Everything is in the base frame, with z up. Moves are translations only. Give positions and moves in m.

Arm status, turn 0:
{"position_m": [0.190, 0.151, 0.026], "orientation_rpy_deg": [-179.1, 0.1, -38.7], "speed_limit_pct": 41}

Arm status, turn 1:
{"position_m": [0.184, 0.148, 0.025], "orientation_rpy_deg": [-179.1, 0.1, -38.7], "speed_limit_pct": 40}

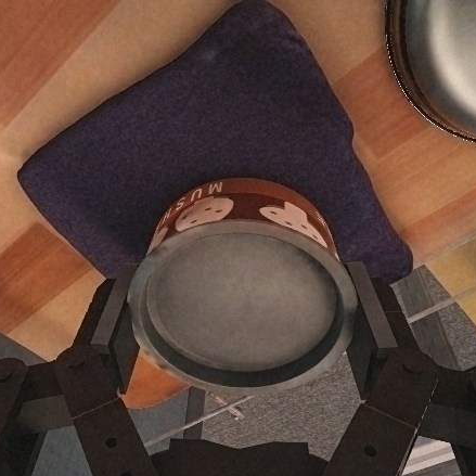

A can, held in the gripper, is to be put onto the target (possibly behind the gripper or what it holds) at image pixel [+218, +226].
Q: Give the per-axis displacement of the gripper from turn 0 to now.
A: [-0.006, -0.003, -0.001]
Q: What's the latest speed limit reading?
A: 40%
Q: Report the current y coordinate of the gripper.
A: 0.148 m
